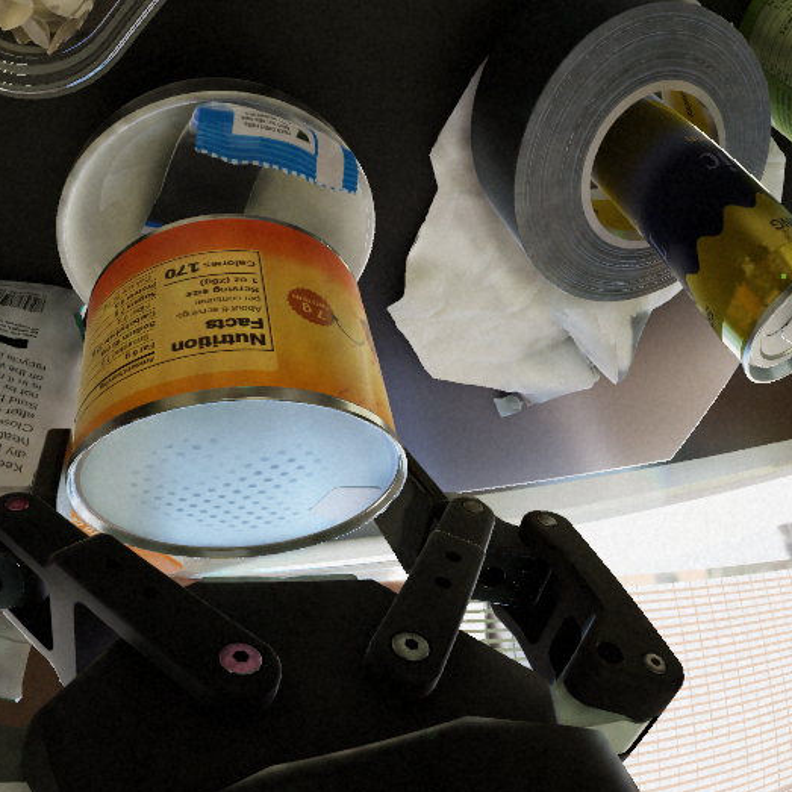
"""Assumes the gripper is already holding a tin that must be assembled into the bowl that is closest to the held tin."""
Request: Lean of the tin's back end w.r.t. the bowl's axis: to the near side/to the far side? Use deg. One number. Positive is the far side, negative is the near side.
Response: 5

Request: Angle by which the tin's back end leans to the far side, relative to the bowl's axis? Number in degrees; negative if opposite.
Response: 5

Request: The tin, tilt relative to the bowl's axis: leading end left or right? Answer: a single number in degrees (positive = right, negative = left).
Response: 1

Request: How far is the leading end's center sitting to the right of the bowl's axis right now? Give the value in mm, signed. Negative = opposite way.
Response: -0.6

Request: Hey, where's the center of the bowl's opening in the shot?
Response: (217, 244)

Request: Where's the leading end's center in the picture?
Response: (225, 323)

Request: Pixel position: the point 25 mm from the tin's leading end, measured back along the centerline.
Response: (230, 388)

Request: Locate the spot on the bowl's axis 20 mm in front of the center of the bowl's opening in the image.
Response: (221, 277)

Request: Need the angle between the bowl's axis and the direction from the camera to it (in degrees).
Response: 35

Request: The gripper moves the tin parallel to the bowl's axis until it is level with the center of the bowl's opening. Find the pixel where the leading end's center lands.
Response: (216, 244)

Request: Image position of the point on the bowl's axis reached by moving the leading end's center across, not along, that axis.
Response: (227, 322)
